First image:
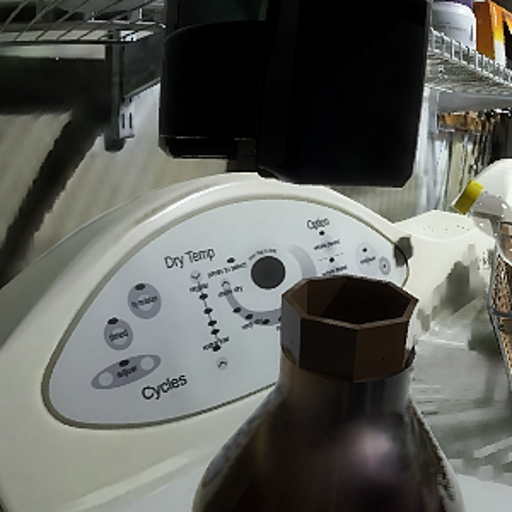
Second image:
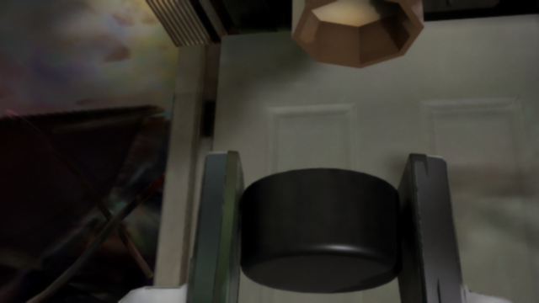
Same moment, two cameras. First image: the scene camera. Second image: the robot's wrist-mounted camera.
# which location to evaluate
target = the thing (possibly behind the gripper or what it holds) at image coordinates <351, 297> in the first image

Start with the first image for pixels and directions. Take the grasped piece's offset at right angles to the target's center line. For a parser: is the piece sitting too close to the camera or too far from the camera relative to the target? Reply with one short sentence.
It is too close to the camera.
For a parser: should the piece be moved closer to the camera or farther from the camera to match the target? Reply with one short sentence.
It should be moved farther from the camera.
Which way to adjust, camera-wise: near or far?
Far.
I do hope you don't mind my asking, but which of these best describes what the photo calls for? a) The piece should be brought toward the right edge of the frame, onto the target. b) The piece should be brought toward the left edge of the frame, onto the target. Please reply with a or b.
a
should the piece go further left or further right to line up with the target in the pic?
further right
